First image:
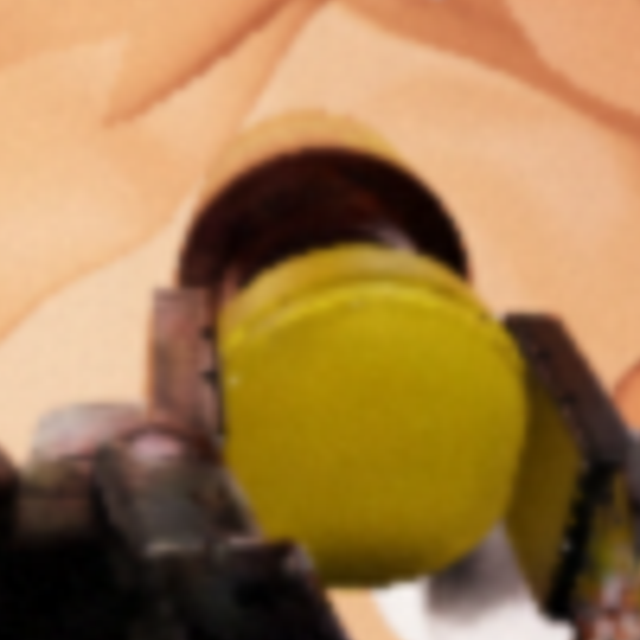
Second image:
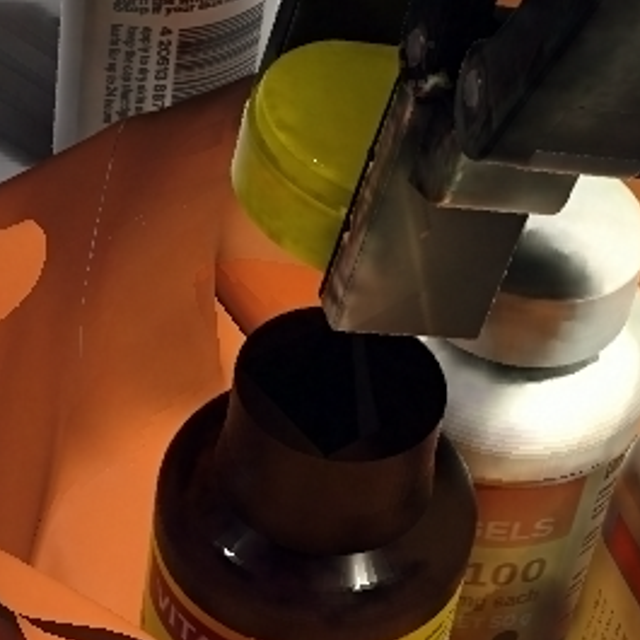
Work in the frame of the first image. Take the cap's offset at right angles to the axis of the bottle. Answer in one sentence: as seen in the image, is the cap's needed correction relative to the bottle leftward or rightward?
Its needed correction is leftward.
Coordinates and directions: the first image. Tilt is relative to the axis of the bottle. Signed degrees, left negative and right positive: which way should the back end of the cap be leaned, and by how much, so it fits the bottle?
-4.4°
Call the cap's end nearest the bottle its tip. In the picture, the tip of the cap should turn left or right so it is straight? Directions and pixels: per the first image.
right
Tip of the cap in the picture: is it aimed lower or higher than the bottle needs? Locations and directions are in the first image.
higher
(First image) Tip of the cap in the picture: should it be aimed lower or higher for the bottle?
lower
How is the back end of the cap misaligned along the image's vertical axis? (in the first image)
Tilted down
